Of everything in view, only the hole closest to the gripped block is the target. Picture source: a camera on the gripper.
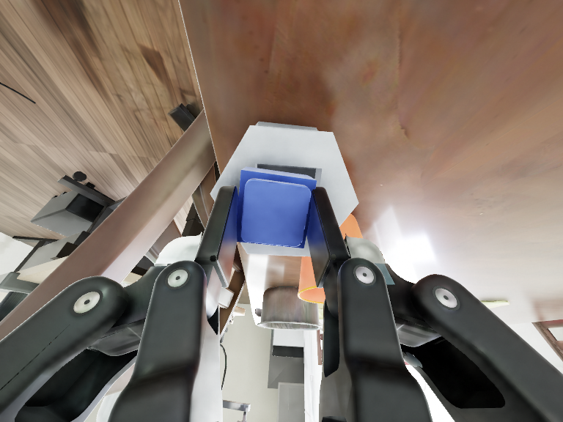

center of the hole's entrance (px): (286, 198)
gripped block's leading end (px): (273, 201)
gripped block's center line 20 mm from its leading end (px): (274, 212)
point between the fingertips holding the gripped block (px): (273, 200)
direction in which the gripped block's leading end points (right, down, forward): [-0.07, -0.28, 0.96]
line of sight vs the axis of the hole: 15°
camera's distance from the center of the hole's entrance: 10.5 cm
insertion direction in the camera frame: [-0.04, -0.31, 0.95]
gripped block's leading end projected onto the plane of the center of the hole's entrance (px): (273, 200)
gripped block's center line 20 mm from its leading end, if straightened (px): (273, 213)
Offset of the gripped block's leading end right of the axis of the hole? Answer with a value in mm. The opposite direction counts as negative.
-6.8
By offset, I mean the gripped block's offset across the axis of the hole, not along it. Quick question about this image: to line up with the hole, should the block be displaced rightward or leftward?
It should be displaced rightward.
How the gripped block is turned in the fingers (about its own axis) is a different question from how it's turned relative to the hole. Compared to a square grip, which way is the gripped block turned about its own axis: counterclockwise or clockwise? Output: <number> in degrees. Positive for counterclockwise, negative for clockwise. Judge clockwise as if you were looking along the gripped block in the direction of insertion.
-6
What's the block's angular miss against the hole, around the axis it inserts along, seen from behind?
4 degrees clockwise
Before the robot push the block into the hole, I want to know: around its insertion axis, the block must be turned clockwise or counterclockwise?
Counterclockwise
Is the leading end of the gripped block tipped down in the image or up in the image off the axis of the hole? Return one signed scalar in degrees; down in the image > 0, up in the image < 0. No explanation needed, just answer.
+2
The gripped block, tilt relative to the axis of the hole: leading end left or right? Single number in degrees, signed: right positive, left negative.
-2
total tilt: 2°
